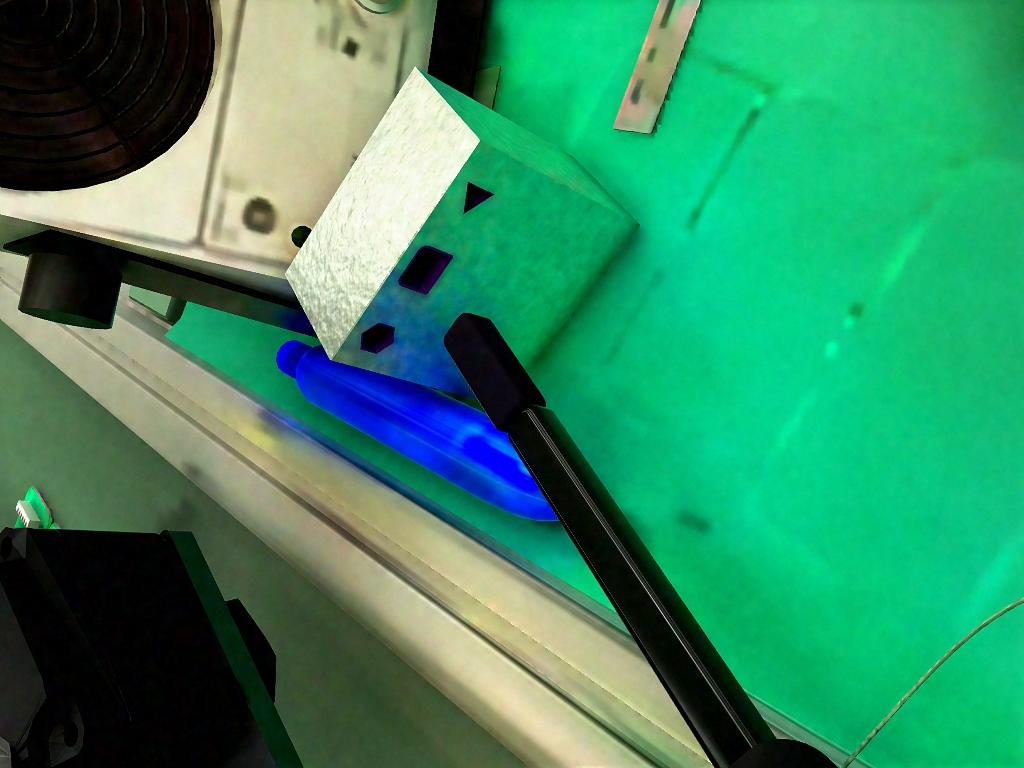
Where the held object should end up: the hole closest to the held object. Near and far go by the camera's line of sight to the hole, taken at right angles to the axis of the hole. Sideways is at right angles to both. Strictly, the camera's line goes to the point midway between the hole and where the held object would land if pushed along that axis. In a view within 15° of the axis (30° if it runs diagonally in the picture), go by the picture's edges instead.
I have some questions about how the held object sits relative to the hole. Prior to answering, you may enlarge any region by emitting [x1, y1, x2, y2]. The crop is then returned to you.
[300, 150, 620, 470]
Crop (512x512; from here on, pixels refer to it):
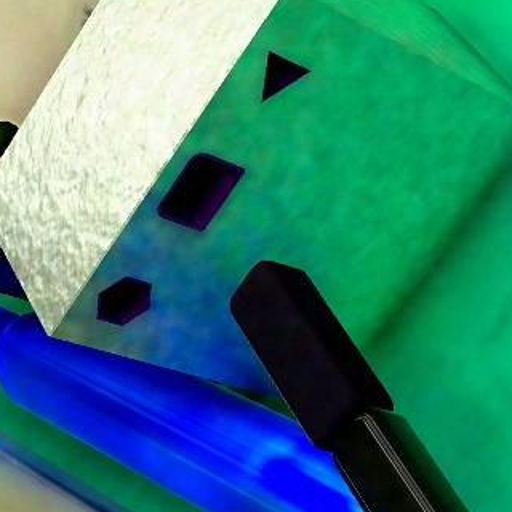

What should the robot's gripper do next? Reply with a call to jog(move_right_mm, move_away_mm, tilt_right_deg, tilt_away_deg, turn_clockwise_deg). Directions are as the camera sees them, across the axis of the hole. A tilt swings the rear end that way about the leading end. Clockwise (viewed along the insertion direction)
jog(0.4, 2.2, 1, -2, 2)

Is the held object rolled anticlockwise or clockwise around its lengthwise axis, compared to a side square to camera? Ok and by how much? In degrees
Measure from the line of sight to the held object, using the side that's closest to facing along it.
anticlockwise, 30°
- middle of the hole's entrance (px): (199, 191)
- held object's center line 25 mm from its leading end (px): (322, 379)
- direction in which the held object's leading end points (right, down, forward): [-0.44, -0.67, 0.59]
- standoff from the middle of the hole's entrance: 30.4 mm
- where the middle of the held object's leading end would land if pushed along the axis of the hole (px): (193, 185)
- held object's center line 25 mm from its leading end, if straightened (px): (323, 374)
